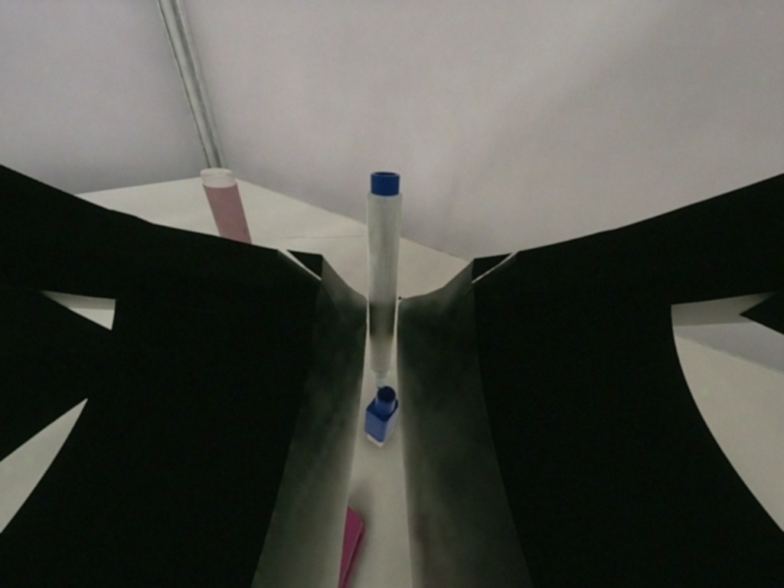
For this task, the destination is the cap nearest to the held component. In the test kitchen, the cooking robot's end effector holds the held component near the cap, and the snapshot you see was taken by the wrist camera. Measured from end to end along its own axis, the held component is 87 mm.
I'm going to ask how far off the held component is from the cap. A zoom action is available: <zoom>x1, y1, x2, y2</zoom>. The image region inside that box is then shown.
<zoom>340, 320, 440, 420</zoom>
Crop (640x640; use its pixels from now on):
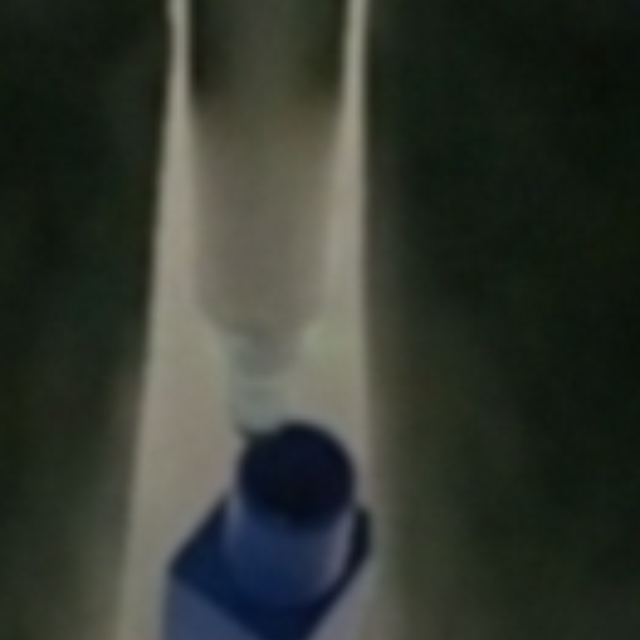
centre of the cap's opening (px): (296, 473)
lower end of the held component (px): (257, 434)
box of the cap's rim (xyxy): [245, 426, 347, 522]
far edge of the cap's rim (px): (303, 427)
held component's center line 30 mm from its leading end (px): (264, 118)
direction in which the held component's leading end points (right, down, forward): [-0.04, 0.83, 0.56]
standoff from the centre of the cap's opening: 5 mm
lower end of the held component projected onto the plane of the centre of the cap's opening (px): (251, 474)
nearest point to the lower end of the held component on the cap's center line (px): (303, 432)
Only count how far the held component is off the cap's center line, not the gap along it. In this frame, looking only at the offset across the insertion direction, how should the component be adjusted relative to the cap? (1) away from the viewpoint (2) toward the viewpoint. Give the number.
1
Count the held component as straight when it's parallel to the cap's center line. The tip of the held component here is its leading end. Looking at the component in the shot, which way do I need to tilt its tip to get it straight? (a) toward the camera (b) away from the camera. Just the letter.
b
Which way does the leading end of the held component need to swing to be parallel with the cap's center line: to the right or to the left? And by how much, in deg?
left, 4°
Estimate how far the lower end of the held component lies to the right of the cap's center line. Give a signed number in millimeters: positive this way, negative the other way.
-3
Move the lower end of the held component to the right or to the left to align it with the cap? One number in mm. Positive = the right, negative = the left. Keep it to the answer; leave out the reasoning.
3
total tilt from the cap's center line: 5°
